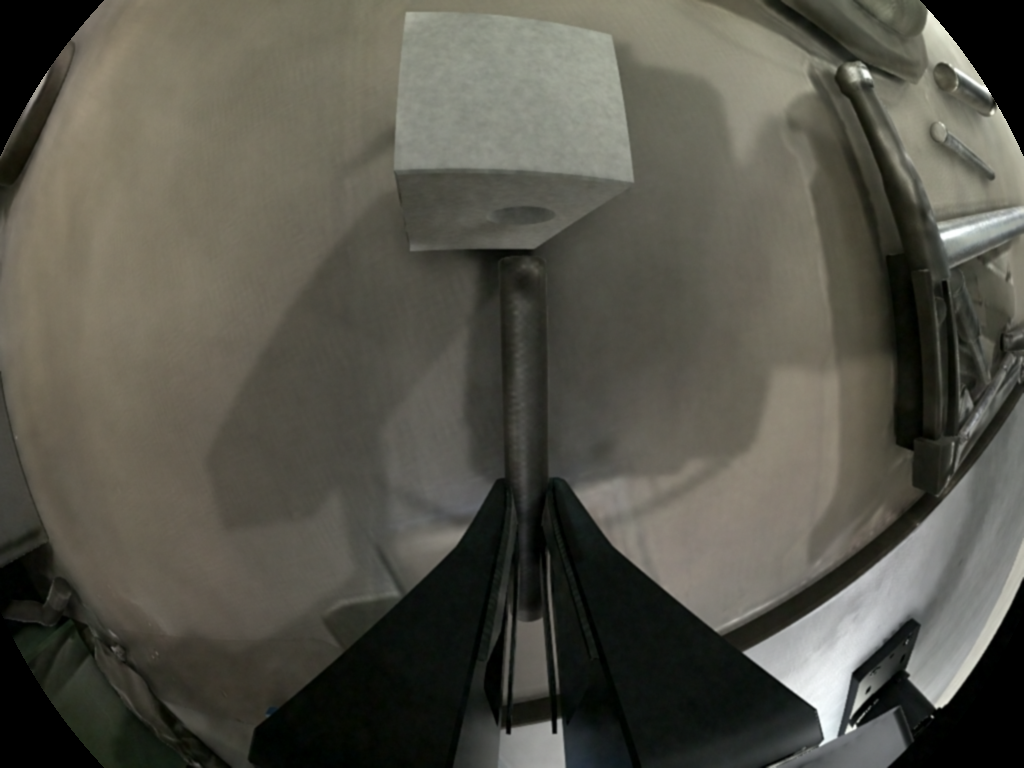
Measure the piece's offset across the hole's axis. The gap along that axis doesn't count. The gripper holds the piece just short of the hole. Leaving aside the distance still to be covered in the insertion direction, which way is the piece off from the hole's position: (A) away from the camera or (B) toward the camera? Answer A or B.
A
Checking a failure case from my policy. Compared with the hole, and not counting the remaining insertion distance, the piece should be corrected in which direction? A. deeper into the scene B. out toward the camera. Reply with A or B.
B
